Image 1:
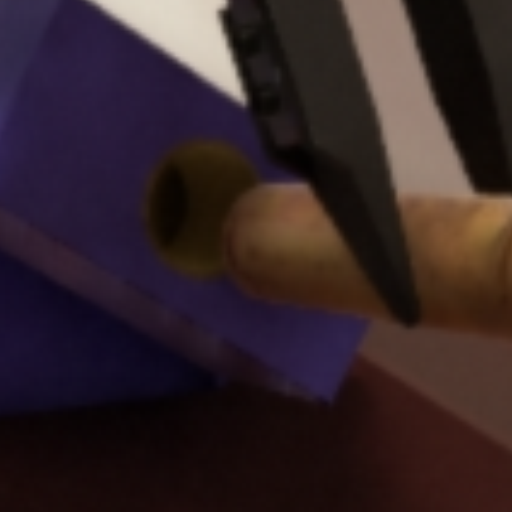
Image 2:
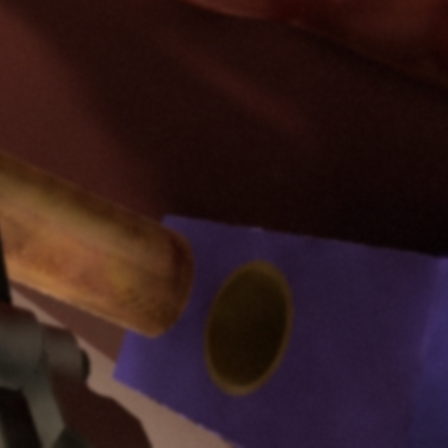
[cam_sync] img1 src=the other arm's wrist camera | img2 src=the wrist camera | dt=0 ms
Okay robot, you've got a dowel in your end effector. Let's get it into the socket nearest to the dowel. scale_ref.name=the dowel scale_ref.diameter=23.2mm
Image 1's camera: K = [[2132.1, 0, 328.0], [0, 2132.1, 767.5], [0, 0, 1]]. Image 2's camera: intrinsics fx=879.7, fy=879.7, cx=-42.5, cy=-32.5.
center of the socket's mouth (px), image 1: (205, 209)
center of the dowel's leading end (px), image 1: (270, 242)
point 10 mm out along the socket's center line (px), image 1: (226, 212)
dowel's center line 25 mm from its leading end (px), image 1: (329, 249)
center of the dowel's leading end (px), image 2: (164, 284)
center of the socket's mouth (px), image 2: (245, 325)
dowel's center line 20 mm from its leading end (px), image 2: (88, 250)
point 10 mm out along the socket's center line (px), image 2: (207, 308)
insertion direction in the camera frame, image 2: [0.87, 0.45, 0.19]
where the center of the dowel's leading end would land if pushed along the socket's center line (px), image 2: (223, 311)
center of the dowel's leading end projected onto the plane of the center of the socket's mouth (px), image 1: (235, 237)
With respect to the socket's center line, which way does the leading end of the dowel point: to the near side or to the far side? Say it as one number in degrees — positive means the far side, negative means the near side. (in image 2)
1
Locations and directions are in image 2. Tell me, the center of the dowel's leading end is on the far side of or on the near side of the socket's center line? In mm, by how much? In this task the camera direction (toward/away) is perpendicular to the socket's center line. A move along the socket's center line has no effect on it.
9 mm to the far side
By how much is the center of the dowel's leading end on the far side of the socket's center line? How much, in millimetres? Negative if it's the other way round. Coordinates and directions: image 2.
9
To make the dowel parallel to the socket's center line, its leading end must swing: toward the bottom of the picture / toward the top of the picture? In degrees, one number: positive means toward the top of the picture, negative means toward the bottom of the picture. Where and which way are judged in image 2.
-1
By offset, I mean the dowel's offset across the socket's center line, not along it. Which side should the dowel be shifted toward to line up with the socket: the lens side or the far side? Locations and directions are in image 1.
the lens side
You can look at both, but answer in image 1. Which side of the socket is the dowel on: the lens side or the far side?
the far side
